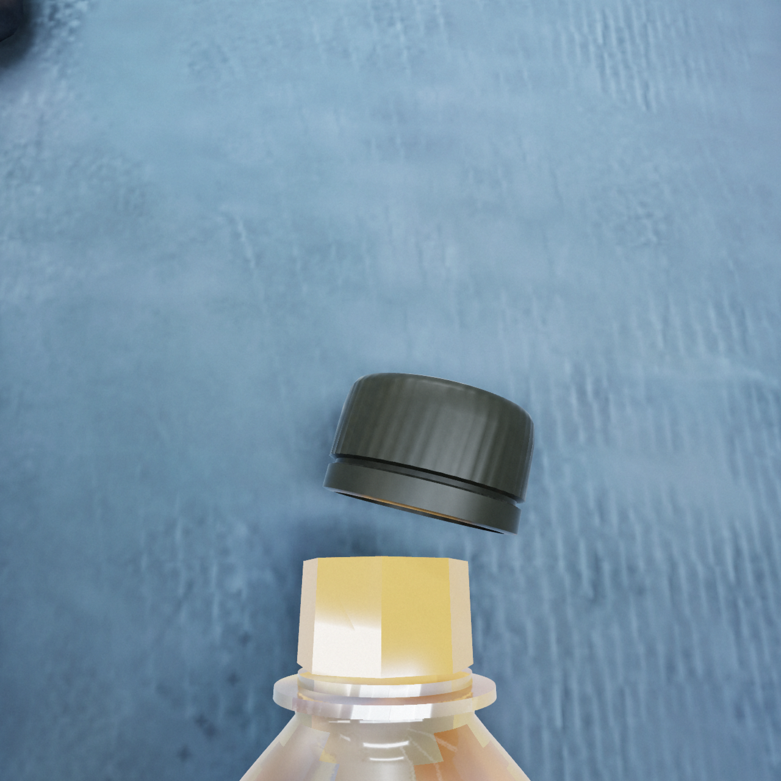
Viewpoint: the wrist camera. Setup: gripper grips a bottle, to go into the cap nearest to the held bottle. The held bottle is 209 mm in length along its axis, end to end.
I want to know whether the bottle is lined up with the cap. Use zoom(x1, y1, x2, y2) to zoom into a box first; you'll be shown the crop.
zoom(120, 311, 590, 781)
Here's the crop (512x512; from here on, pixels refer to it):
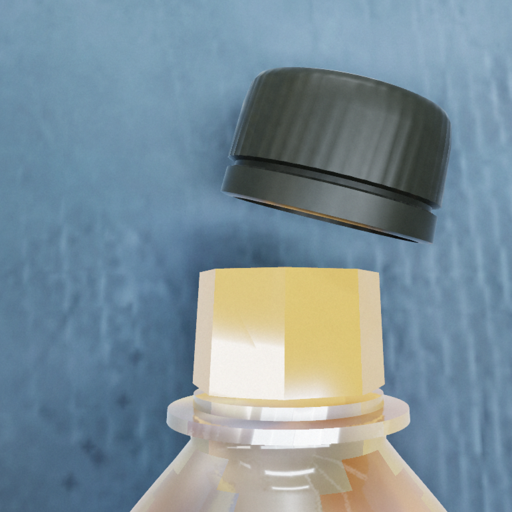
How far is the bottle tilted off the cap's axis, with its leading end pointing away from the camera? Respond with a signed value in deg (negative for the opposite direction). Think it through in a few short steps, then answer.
If it were straight, the bottle would be seen about 94° from end-on
It's seen about 87° from end-on
Its tail end leans 94 - 87 = 7° toward the camera, so its leading end points away from the camera
Final answer: +7
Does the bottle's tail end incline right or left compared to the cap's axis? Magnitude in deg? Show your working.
Leading end at (288, 271)
20 mm back along its center line: (289, 445)
If it were straight, that would be at (251, 433)
The difference has a component of 38.9 px right
At about 8.11 px/mm, that's 38.9 / 8.11 = 4.8 mm
Its tail end leans asin(4.8 / 20) = 14° that way, so its leading end points left
Final answer: right, 14 degrees
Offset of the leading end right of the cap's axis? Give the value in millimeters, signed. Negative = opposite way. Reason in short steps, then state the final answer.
Leading end at (288, 271), cap at (324, 219)
Gap along the axis ≈ 7.8 mm
Pushed straight in, it lands at (302, 214)
Its miss has a component of 22.4 px left
Scale that way ≈ 7.33 px/mm
Offset = 22.4 / 7.33 = 3.1 mm
Final answer: -3.1
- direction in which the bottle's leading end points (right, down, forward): [0.00, -0.93, 0.37]
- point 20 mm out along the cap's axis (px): (289, 377)
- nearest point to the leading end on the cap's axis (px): (310, 278)
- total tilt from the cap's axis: 16 degrees
